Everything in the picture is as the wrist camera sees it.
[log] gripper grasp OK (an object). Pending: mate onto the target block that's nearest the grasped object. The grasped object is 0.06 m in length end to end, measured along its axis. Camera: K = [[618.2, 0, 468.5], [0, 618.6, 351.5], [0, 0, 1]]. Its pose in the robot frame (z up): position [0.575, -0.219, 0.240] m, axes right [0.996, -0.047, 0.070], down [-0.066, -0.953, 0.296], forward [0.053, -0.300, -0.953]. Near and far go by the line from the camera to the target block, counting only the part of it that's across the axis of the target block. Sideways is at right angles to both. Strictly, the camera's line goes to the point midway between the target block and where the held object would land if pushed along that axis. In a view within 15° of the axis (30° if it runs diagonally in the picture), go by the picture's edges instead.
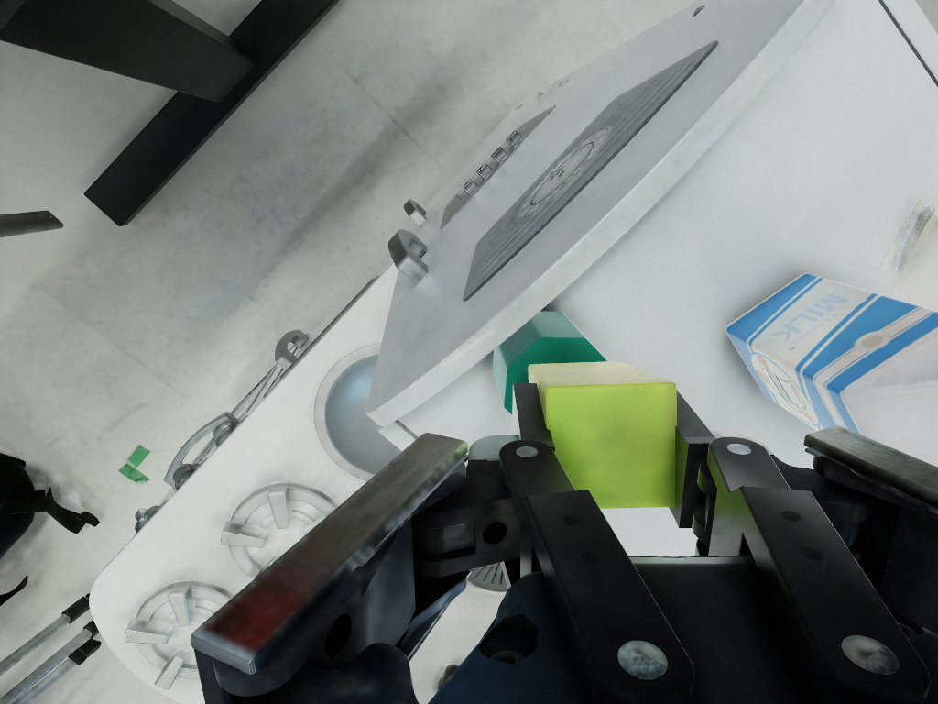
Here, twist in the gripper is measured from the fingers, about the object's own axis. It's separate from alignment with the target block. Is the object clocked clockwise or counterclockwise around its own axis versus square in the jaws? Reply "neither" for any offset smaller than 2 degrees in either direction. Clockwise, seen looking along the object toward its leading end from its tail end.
neither
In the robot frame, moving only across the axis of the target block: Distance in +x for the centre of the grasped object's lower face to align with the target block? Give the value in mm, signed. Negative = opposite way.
-1.7
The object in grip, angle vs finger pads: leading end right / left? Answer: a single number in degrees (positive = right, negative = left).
+1
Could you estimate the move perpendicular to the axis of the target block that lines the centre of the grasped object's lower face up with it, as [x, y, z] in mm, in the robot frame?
[-1.7, 0.1, 0.0]
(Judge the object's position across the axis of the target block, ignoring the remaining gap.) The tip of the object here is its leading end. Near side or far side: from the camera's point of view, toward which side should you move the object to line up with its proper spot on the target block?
Near side
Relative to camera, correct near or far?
Near
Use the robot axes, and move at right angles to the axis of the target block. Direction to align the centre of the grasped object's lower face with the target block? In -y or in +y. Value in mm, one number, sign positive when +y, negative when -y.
+0.1
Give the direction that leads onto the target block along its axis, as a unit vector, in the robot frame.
[0.00, 0.00, -1.00]
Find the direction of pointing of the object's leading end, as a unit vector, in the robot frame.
[0.08, -0.24, -0.97]
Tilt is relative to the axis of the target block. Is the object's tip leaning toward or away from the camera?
It's leaning away from the camera.
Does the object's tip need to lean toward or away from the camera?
It needs to lean toward the camera.
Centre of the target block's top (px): (559, 389)
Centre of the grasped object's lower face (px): (574, 406)
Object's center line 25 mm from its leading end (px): (587, 420)
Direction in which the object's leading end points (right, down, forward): [0.03, -0.07, 1.00]
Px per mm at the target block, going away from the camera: 2.6
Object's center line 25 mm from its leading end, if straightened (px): (595, 439)
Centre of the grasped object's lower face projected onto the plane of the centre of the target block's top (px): (564, 389)
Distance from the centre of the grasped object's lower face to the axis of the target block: 1.7 mm
